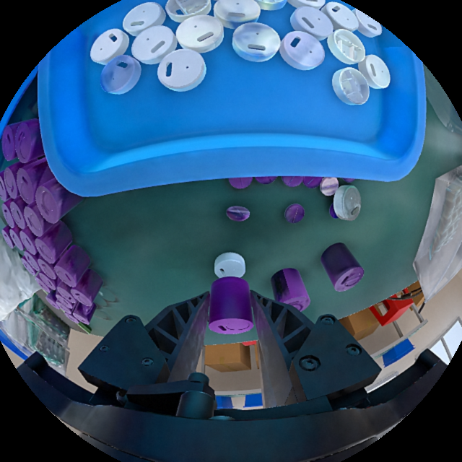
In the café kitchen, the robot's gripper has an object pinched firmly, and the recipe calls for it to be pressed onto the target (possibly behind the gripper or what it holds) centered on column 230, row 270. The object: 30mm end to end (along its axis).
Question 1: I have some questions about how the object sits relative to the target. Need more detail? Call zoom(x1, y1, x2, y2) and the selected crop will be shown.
zoom(180, 230, 290, 340)
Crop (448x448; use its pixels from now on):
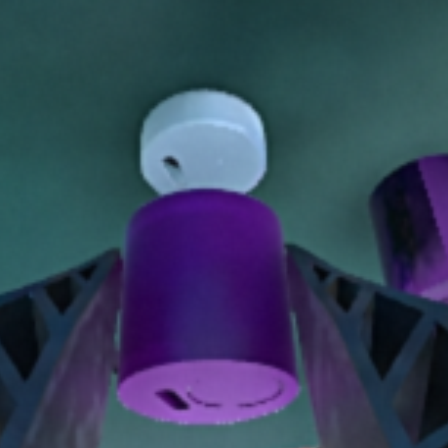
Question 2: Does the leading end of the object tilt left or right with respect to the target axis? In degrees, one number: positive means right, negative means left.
0.0
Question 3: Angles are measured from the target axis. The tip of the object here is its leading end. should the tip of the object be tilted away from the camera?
yes
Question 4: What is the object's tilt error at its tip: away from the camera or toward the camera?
The tip is off by 3.9° toward the camera.
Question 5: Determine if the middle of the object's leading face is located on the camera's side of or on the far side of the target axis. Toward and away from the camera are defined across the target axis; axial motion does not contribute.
Far side
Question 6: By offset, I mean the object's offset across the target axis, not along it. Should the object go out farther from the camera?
No
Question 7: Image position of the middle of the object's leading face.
(203, 235)
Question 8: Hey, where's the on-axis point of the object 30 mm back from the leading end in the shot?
(208, 395)
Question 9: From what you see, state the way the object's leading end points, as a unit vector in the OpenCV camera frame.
[-0.03, -0.61, 0.79]
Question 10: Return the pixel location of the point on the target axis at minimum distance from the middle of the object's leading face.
(205, 216)
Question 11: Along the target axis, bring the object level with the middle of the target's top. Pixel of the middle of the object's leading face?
(202, 184)
